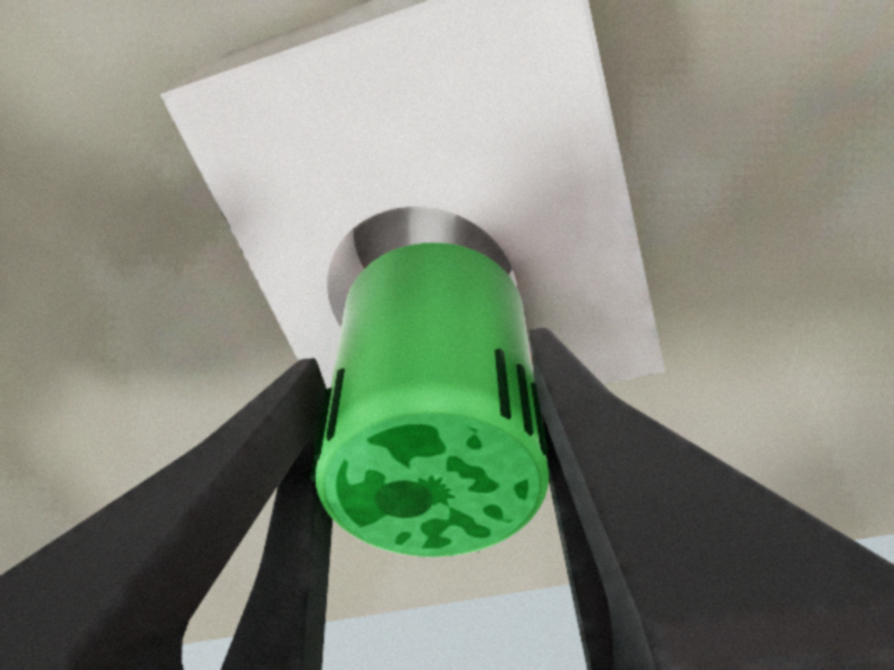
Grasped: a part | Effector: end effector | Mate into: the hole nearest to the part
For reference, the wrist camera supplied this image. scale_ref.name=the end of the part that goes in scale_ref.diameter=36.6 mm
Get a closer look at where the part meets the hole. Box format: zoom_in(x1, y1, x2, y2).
zoom_in(210, 70, 630, 490)
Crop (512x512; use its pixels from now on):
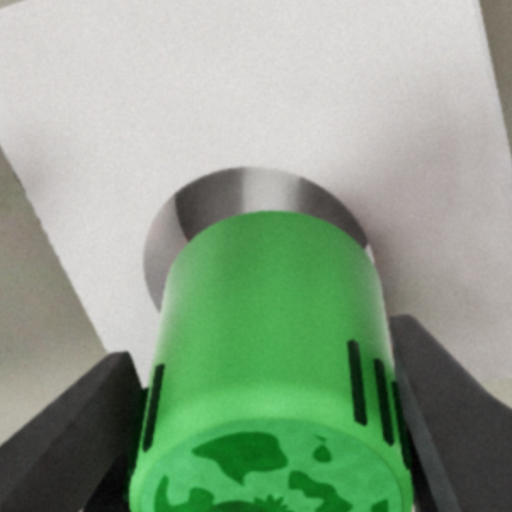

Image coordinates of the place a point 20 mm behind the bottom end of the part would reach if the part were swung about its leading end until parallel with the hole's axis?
[258, 372]

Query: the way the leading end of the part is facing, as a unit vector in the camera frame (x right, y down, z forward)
[-0.01, -0.62, 0.79]

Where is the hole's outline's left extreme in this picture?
[143, 249]

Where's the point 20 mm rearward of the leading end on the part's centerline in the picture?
[272, 382]

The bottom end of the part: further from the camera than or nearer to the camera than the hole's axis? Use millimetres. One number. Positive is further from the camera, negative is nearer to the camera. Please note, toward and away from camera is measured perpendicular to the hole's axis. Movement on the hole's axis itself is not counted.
2.0

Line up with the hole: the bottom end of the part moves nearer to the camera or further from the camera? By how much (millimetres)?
2.0 mm nearer

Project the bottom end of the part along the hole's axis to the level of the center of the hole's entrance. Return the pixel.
[276, 290]

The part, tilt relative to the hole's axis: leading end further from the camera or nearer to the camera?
Nearer

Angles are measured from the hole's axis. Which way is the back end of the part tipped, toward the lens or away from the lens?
Away from the lens

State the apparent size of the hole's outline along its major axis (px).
233

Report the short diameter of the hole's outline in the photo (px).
200

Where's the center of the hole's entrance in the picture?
[257, 275]

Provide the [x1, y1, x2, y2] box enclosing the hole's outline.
[143, 166, 374, 370]

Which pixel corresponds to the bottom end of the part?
[273, 302]

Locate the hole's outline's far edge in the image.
[237, 366]

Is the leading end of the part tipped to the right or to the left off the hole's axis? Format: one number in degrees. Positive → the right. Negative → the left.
-7

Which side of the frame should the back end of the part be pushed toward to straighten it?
Left

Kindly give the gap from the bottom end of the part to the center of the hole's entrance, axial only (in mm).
4.2

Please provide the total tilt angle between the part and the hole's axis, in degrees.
8
